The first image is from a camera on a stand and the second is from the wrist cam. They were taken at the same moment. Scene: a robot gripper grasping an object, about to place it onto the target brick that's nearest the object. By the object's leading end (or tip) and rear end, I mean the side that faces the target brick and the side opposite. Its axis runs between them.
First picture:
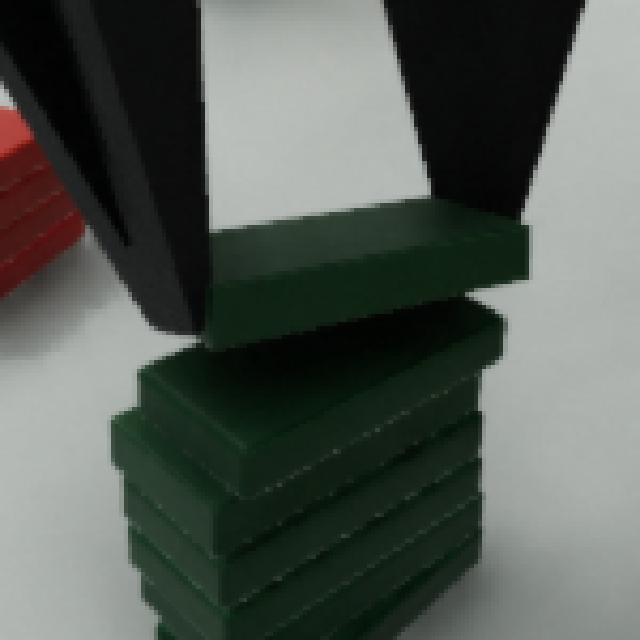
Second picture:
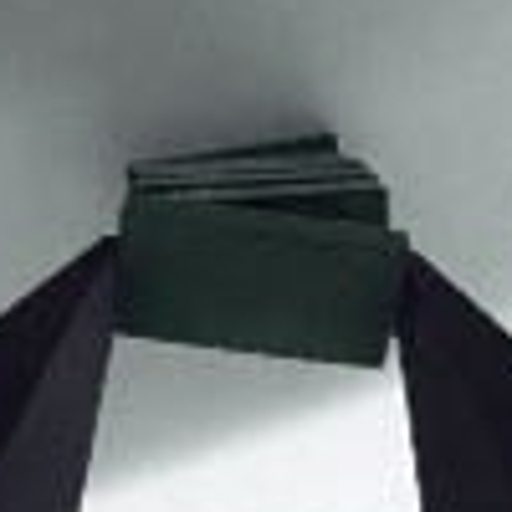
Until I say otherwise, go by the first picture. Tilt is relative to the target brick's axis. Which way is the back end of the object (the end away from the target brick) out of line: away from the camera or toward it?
Away from the camera
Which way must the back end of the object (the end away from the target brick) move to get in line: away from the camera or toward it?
Toward it
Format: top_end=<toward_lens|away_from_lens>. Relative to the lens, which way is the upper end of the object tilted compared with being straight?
top_end=away_from_lens
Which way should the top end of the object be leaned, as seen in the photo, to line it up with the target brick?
Right
